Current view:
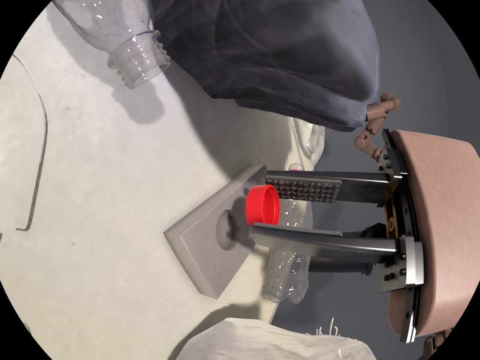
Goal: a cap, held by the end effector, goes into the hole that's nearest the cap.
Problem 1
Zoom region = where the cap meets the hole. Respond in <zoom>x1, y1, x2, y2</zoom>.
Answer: <zoom>180, 160, 320, 300</zoom>
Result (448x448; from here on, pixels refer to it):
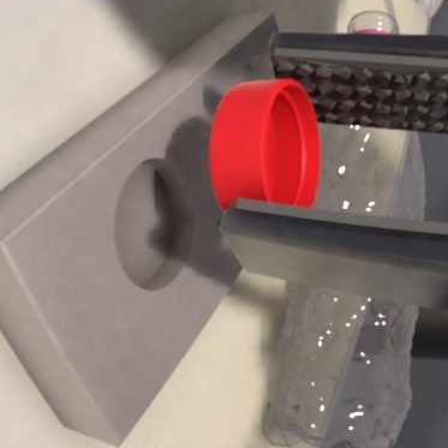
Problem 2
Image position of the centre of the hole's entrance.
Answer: [157, 224]
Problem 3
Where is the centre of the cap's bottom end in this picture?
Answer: [244, 155]
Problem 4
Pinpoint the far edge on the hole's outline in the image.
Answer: [194, 222]
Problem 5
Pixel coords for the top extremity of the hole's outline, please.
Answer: [159, 157]
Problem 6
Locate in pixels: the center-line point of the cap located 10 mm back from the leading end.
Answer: [288, 154]
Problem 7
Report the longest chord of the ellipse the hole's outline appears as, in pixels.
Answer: 133
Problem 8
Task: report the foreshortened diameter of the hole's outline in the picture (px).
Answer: 80
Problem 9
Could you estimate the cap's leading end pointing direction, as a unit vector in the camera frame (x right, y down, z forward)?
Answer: [-0.84, 0.09, 0.54]
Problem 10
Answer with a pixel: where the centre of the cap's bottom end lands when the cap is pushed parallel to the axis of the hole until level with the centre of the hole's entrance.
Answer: [155, 157]
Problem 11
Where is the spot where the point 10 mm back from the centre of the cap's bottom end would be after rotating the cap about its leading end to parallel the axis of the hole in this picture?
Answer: [288, 153]
